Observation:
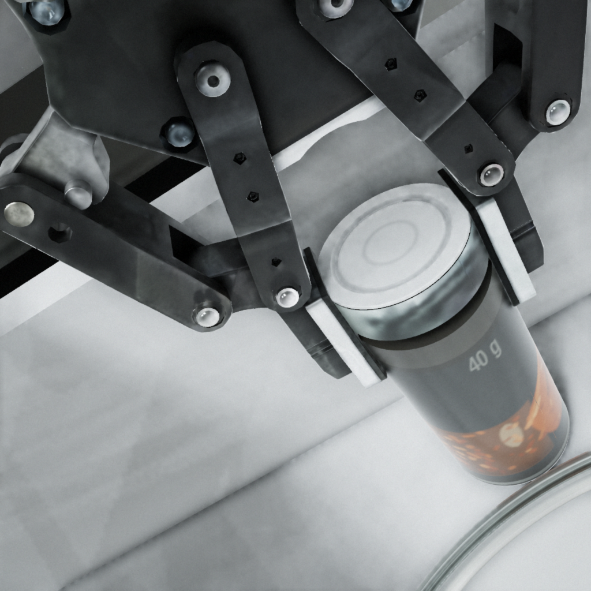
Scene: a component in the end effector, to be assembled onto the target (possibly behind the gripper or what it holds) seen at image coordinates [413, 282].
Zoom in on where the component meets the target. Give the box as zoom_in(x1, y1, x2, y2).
zoom_in(250, 160, 570, 480)
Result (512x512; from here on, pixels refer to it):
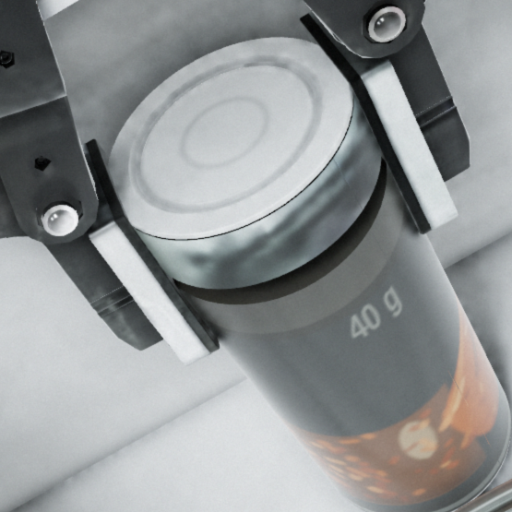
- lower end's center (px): (257, 185)
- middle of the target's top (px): (261, 195)
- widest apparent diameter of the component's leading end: 258 px
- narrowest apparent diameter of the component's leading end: 168 px
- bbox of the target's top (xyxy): [148, 95, 386, 304]
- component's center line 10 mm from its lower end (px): (231, 144)
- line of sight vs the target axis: 41.7°
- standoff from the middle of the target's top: 3 mm
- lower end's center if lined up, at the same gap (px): (255, 185)
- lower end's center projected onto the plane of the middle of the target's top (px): (263, 196)

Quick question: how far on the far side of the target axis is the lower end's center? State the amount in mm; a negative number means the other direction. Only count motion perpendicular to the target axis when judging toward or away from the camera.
0

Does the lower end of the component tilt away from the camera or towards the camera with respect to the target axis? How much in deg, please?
towards, 6.8°

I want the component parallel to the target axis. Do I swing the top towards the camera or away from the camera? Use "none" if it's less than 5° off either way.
towards

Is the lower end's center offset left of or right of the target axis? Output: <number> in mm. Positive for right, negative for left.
0
